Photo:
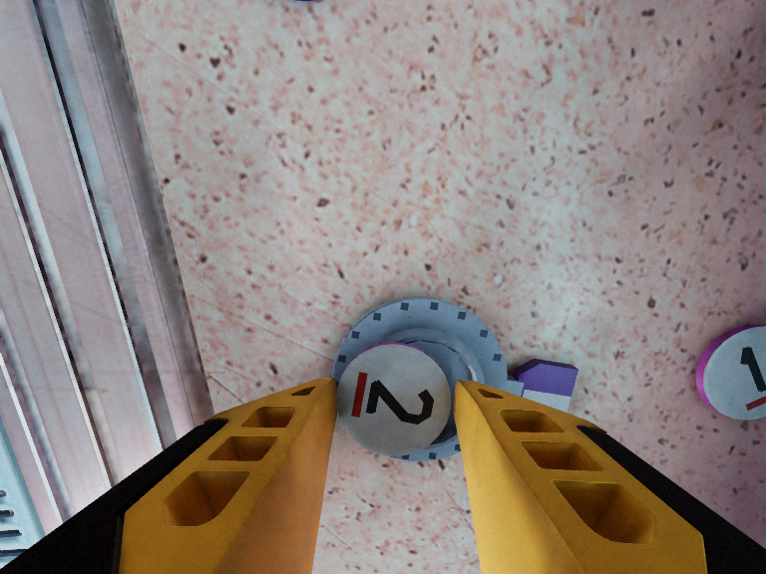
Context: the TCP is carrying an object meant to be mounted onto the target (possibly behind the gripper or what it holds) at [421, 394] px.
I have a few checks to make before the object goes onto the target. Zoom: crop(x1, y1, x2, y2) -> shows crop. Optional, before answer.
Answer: crop(230, 210, 560, 540)
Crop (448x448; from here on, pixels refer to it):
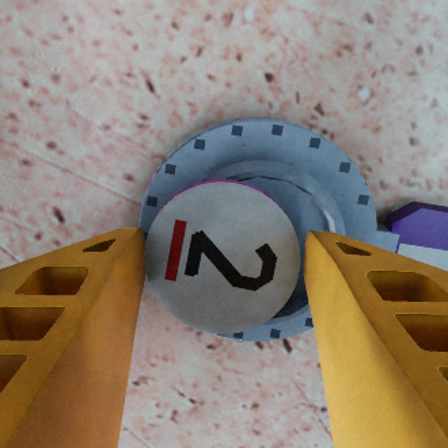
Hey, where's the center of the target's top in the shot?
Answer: x=260, y=250
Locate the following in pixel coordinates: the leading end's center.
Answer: x=221, y=252
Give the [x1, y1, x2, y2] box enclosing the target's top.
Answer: [175, 169, 344, 325]
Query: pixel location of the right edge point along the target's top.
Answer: x=346, y=240
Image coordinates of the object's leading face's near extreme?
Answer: x=211, y=179
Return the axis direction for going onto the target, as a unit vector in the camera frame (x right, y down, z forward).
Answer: [0.02, -0.14, 0.99]
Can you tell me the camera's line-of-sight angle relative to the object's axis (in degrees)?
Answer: 26°
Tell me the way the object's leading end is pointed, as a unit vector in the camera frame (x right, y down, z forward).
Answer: [0.03, -0.05, 1.00]
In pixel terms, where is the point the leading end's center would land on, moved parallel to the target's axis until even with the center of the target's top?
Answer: x=221, y=242
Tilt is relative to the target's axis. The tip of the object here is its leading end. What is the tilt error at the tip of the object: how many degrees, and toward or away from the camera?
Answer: 5° away from the camera
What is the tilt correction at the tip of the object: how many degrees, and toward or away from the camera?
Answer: 5° toward the camera
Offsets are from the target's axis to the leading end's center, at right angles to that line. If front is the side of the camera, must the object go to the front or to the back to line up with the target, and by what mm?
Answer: To the back, 4 mm.
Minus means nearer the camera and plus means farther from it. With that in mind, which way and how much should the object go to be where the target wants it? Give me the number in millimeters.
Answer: +4 mm
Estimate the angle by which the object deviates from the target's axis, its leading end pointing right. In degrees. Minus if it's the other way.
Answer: 0
